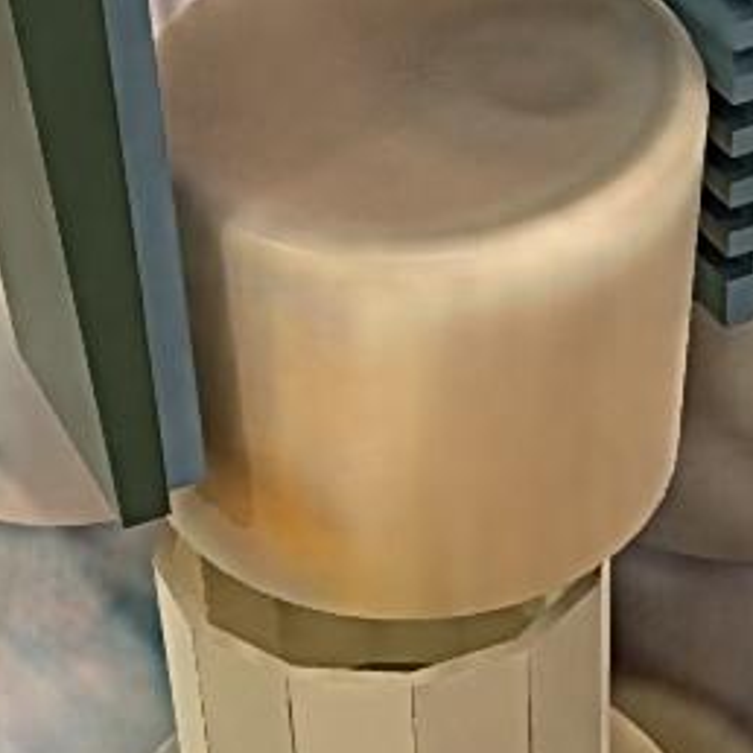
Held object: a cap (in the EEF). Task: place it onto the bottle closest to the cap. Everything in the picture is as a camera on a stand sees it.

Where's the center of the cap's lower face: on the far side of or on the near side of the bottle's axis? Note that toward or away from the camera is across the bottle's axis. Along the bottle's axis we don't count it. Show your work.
Bottom at (405, 433), bottle at (379, 530)
Gap along the axis ≈ 4.3 mm
Pushed straight on, it lands at (408, 477)
Its miss has a component of 50.9 px to the far side
Scale that way ≈ 8.51 px/mm
Offset = 50.9 / 8.51 = 6.0 mm
Answer: far side

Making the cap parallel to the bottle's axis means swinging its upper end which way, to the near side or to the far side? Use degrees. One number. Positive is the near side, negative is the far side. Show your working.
If it were straight, the cap would be seen about 51° from end-on
It's seen about 47° from end-on
Its upper end leans 51 - 47 = 4° to the near side, so its bottom points to the far side
Answer: -4

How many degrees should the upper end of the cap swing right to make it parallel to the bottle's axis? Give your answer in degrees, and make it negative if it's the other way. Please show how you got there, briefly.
Bottom at (405, 433)
30 mm back along its center line: (403, 107)
If it were straight, that would be at (385, 89)
The difference has a component of 17.0 px right
At about 15.01 px/mm, that's 17.0 / 15.01 = 1.1 mm
Its upper end leans asin(1.1 / 30) = 2° that way, so its bottom points left
Answer: -2

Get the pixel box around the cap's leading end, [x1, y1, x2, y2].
[143, 265, 676, 624]

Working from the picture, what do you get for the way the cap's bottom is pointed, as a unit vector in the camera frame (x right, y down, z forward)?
[0.13, 0.69, 0.71]

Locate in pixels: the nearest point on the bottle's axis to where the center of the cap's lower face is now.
(375, 485)
